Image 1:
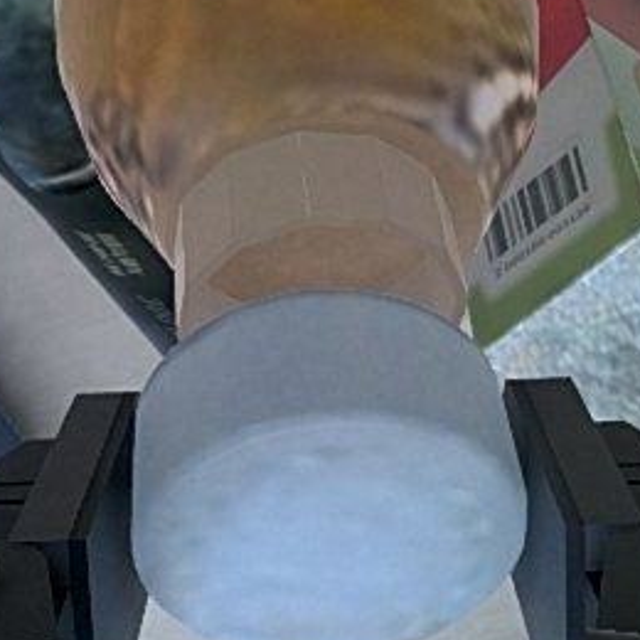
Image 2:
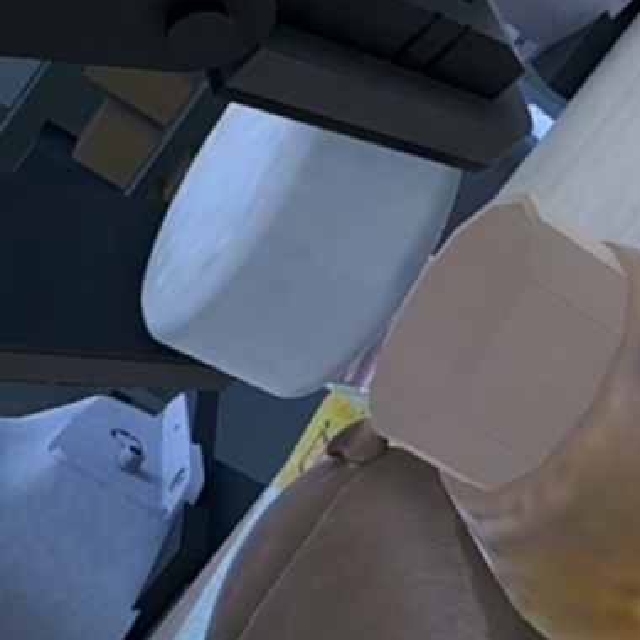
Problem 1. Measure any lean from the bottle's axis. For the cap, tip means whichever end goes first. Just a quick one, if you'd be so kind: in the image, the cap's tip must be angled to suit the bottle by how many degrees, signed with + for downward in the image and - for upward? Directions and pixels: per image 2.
+3.0°

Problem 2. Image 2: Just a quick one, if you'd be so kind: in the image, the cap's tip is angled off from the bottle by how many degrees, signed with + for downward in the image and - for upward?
-3.0°

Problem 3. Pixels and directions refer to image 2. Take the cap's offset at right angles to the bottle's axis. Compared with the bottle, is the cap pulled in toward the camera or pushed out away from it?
Pulled in

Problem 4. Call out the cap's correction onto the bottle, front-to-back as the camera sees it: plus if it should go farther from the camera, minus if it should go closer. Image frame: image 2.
+1.1 mm

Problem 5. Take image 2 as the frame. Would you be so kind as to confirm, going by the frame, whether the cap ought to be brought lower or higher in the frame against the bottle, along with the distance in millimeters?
Lower, 1.4 mm

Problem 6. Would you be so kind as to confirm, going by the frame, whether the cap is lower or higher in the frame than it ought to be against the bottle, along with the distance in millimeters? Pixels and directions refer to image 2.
Higher, 1.4 mm

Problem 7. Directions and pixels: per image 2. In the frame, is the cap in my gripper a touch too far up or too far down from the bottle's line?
up

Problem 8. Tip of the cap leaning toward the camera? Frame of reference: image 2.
No

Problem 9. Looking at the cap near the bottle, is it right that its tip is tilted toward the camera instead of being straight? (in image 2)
No
